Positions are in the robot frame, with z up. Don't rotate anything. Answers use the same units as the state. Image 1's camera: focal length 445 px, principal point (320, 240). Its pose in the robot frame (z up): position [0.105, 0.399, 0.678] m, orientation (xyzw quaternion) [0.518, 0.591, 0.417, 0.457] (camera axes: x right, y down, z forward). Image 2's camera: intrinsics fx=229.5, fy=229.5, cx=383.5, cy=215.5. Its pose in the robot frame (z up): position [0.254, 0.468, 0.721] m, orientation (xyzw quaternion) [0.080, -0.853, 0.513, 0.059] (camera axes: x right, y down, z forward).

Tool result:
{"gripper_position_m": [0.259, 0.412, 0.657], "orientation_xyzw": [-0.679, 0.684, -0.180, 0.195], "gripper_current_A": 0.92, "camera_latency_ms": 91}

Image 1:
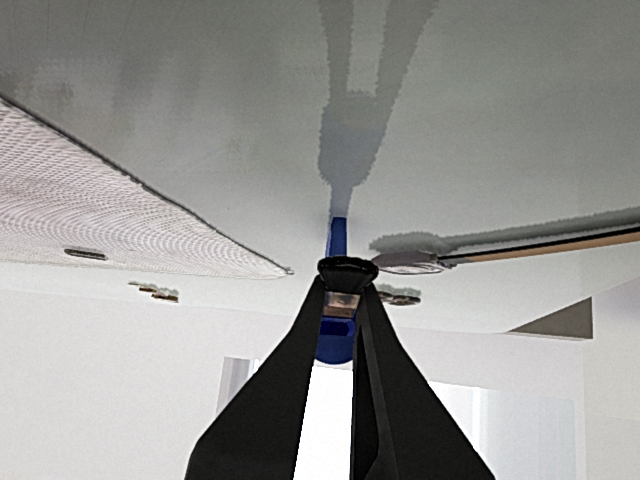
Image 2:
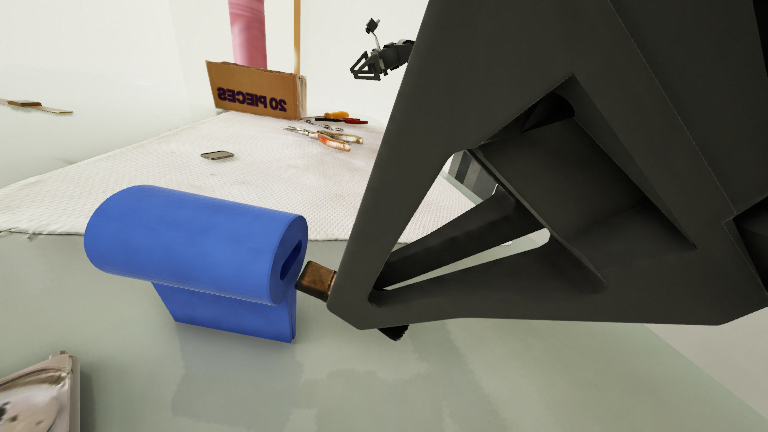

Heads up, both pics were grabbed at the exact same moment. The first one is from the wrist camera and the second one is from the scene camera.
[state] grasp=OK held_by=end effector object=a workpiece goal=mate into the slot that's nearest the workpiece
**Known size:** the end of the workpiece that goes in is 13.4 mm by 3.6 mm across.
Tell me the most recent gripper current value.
0.92 A
